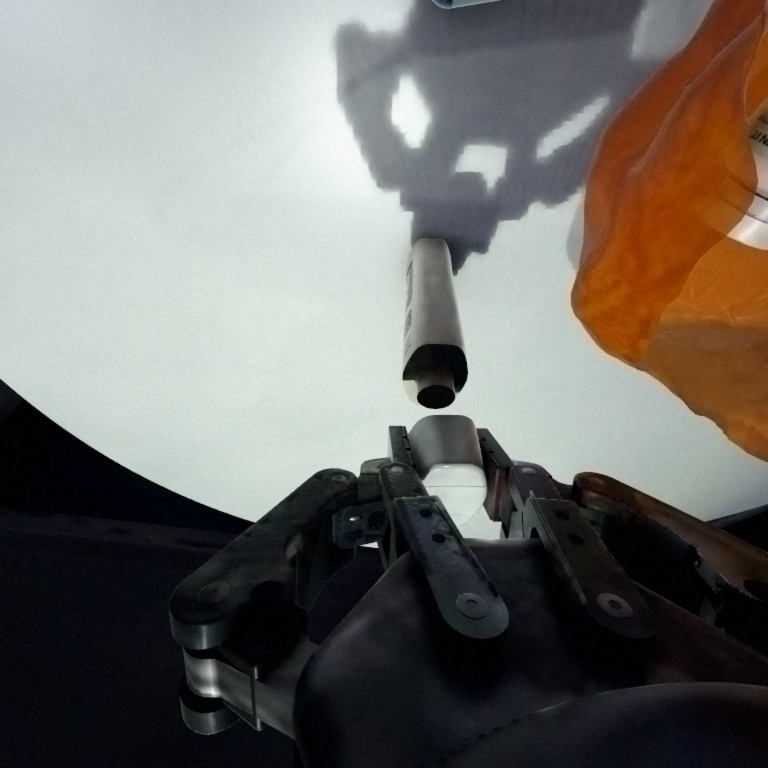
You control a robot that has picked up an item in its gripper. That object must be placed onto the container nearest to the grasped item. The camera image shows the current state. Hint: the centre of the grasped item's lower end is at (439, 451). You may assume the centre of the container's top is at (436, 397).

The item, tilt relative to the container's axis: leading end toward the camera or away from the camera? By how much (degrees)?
Away, 5°

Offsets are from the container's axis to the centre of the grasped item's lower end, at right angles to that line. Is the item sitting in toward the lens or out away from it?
in

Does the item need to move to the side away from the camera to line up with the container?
Yes

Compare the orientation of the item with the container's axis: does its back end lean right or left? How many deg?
Right, 4°
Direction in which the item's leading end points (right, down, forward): [-0.03, -0.69, 0.72]
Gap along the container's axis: 30.6 mm
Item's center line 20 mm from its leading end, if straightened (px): (442, 496)
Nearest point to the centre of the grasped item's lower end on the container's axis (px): (439, 454)
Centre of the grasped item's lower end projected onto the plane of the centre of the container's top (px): (435, 394)
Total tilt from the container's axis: 7°
